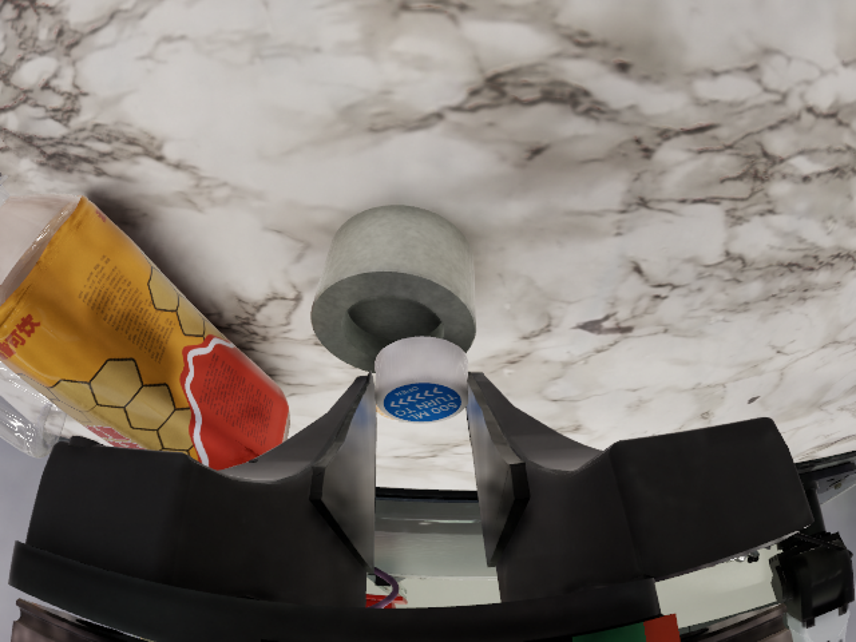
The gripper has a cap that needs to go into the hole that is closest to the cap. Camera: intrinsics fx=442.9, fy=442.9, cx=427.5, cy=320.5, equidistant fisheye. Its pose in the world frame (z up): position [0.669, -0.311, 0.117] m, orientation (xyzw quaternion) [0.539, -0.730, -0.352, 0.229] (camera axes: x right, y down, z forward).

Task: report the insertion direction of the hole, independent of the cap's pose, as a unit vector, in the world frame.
[0.00, 0.00, -1.00]
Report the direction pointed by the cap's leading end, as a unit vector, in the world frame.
[0.02, 0.07, -1.00]
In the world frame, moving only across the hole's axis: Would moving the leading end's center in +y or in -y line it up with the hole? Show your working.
Move right ≈ -10.4 mm, along [-0.40, -0.92, 0.00]
Move away from the camera ≈ -13.6 mm, along [-0.92, 0.40, 0.00]
y: -10.4 × -0.92 + -13.6 × 0.4 = 4.1 mm
Answer: +y
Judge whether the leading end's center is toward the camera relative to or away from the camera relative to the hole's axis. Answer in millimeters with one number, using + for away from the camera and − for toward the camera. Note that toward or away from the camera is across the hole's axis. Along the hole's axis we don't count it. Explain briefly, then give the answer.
Leading end at (421, 365), hole at (392, 331)
Gap along the axis ≈ 2.2 mm
Pushed straight in, it lands at (421, 359)
Its miss has a component of 25.3 px away from the camera
Scale that way ≈ 1.85 px/mm
Offset = 25.3 / 1.85 = 13.7 mm
Answer: 13.7
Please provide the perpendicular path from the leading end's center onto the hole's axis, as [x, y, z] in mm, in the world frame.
[16.6, 4.1, 0.0]
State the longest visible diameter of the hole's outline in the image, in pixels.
103
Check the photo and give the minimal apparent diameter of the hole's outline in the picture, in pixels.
64
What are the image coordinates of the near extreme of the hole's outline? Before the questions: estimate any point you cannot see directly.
(394, 296)
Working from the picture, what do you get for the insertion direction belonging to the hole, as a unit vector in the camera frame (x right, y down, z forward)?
[0.04, -0.76, 0.65]
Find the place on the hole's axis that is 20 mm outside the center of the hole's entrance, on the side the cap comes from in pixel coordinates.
(385, 385)
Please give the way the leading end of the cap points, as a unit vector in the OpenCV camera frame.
[-0.03, -0.76, 0.65]
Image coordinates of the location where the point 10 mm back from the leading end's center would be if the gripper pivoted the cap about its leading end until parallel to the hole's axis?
(419, 390)
